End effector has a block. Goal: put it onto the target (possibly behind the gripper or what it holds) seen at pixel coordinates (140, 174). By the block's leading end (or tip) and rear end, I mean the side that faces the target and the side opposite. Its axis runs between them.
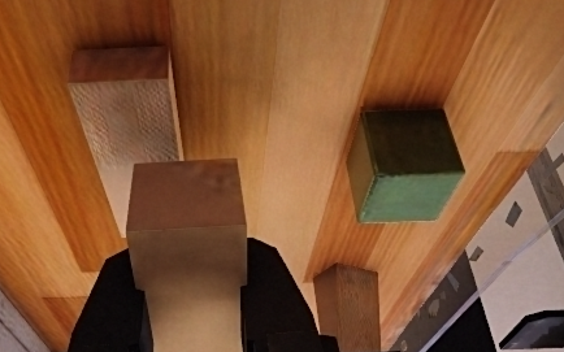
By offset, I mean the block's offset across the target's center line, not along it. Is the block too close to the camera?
Yes.
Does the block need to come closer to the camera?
No.
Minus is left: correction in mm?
-17.7 mm
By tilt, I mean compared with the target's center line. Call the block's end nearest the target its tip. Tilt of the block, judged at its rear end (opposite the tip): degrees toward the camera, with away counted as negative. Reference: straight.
19°
